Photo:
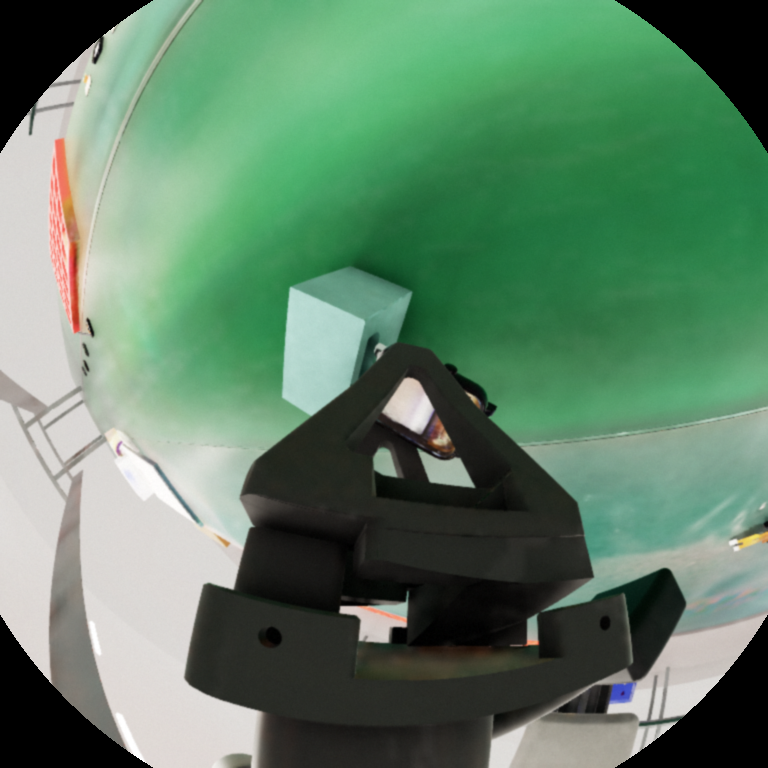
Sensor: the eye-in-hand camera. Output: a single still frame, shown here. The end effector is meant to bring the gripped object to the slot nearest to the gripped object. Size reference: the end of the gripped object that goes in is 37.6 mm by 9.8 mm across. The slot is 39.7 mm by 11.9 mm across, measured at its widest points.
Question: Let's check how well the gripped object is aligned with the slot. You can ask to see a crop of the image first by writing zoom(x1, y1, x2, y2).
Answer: zoom(320, 280, 490, 450)
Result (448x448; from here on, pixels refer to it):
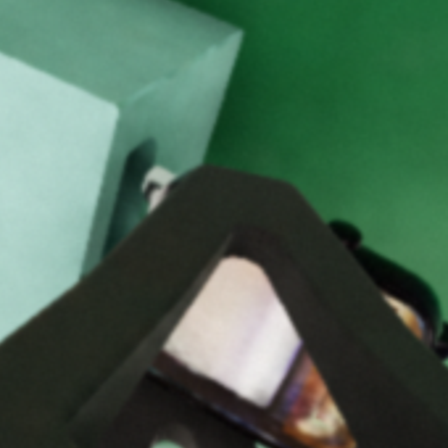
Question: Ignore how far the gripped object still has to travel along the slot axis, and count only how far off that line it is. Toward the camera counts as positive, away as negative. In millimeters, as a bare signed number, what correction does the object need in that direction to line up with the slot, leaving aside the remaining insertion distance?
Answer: -5.0
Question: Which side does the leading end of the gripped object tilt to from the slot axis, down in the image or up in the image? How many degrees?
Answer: Up, 0.8 degrees
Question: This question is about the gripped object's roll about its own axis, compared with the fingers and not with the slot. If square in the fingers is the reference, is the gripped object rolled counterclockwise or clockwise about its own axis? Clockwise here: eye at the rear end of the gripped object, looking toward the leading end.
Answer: Clockwise
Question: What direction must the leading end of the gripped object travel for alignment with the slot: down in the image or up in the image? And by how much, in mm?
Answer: 0.0 mm
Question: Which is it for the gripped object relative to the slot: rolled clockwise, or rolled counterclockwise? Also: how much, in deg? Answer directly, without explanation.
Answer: Clockwise, 2.7 degrees
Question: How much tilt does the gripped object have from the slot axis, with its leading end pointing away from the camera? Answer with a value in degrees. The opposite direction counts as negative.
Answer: 0.3
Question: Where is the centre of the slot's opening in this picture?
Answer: (119, 241)
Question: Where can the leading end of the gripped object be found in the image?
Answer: (125, 244)
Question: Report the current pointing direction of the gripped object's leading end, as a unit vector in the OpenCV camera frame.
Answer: [-0.85, -0.47, 0.23]
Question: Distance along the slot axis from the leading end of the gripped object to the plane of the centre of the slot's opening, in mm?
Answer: 2.6 mm
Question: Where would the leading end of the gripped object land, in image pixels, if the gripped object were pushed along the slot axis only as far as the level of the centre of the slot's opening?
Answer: (111, 236)
